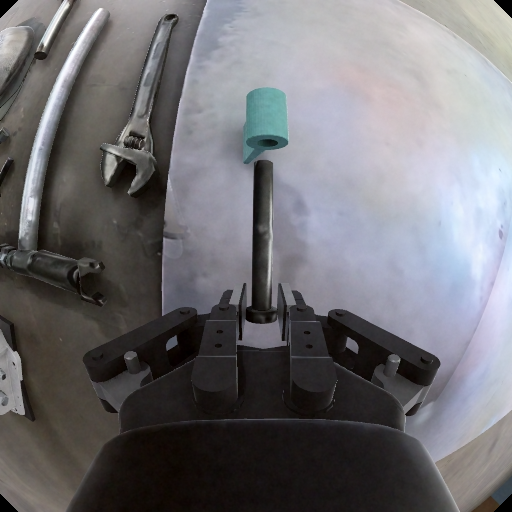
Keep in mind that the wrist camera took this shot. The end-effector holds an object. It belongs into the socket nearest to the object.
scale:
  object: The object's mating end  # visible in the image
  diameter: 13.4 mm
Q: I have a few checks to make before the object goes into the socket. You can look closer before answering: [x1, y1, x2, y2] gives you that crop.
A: [190, 90, 340, 240]
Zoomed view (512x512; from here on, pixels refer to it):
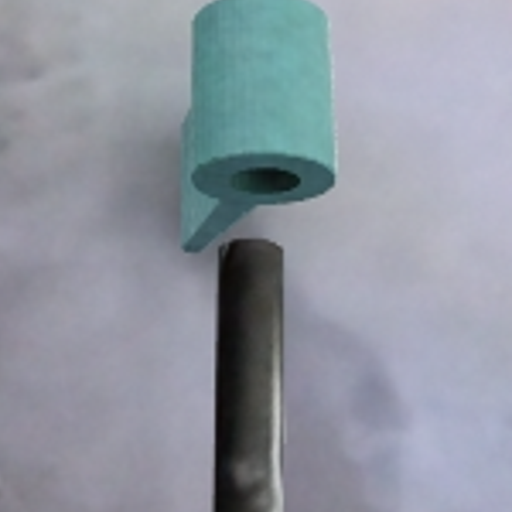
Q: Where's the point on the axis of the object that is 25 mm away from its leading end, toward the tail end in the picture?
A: (249, 368)
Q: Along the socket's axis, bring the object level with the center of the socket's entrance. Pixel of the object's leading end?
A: (250, 178)
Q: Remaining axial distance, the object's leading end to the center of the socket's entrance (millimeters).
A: 15.5 mm
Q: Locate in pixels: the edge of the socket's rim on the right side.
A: (301, 181)
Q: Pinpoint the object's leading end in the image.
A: (250, 248)
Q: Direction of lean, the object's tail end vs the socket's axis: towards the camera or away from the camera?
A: Towards
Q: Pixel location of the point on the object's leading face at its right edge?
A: (284, 248)
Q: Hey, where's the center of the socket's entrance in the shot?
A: (264, 181)
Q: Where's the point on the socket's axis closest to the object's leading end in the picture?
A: (265, 251)
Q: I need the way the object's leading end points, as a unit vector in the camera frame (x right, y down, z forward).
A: [0.01, -1.00, -0.03]
